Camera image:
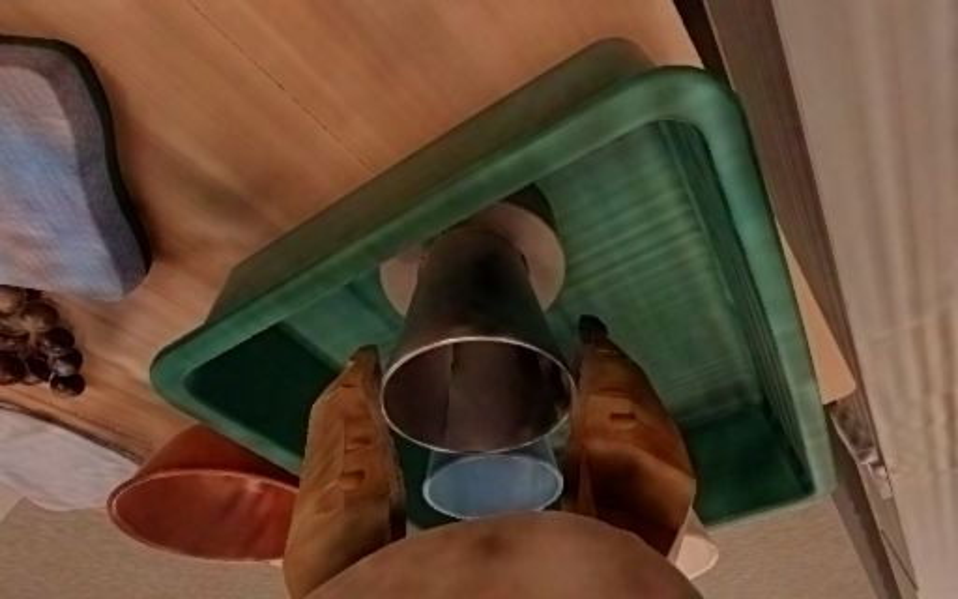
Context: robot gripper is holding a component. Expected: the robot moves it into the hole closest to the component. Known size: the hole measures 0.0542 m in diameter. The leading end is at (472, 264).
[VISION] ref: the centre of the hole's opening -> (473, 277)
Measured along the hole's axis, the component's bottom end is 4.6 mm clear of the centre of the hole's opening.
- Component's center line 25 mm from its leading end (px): (473, 301)
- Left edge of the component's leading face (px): (425, 266)
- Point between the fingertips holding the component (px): (474, 346)
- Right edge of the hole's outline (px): (529, 274)
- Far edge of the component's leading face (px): (474, 298)
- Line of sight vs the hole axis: 41°
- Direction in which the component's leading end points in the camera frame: [-0.03, -0.69, 0.72]
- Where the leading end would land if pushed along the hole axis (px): (472, 257)
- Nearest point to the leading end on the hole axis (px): (473, 283)
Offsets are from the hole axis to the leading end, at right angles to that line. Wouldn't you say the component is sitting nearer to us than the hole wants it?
Yes
